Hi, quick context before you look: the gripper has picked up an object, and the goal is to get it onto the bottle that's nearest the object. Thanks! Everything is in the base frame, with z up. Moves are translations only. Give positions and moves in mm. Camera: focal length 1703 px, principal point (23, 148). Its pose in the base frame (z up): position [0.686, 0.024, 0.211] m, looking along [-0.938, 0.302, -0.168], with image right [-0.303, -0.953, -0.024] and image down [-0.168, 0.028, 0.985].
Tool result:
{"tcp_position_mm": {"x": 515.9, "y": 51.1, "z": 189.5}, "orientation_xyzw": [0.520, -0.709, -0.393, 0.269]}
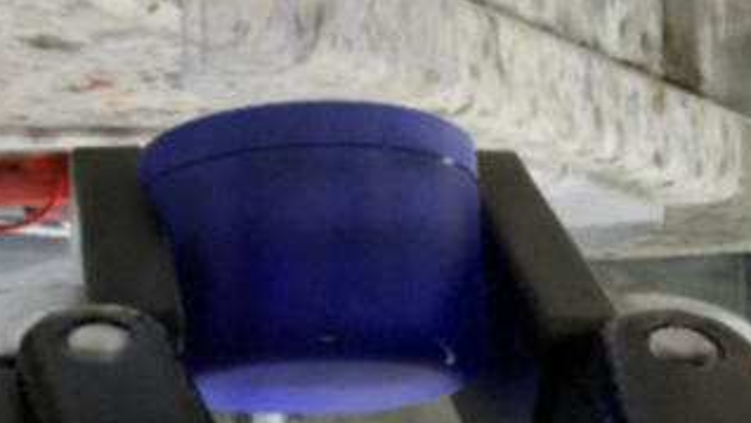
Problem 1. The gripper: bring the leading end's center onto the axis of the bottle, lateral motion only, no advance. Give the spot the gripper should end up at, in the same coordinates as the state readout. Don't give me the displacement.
{"x": 520.3, "y": 49.0, "z": 189.5}
